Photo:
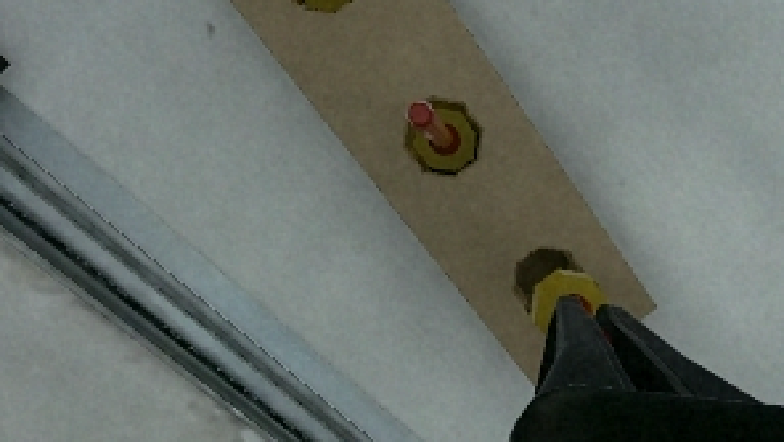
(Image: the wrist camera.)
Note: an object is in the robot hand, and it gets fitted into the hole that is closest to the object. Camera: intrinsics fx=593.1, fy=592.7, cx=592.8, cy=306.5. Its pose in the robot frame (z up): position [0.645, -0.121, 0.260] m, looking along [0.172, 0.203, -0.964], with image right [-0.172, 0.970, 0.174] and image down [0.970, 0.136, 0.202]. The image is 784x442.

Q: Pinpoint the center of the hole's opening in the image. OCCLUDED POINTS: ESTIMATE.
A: [549, 282]
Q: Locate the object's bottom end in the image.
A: [558, 294]
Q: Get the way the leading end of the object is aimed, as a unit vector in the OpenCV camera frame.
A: [-0.20, -0.20, 0.96]
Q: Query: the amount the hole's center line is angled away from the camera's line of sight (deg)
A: 11
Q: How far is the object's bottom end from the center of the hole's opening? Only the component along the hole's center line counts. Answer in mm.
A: Unclear from nearly end-on: about 9 to 32 mm. A look from the side would settle it.
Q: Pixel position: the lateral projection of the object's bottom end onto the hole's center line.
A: [554, 290]
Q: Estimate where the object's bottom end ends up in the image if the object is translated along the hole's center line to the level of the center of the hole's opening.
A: [552, 285]
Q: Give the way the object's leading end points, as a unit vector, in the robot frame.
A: [0.01, -0.02, -1.00]
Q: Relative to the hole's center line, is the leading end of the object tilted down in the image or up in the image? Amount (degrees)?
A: Unclear from this view: somewhere between 46° up and 28° down. A closer look or another angle would help.
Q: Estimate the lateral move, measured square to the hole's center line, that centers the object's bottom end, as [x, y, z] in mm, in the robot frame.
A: [-1.1, -1.6, 0.0]
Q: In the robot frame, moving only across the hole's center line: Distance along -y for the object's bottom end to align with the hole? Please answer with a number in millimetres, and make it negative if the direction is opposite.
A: 2
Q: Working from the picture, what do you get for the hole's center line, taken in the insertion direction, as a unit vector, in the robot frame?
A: [0.00, 0.00, -1.00]
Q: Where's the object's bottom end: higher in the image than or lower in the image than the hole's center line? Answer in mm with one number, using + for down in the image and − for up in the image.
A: 1
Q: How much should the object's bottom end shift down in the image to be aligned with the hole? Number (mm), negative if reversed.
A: -1
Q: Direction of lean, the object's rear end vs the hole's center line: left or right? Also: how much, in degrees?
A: Can't tell exactly from this view: somewhere between 7° left and 68° right. I'd look again from closer, or from another side.
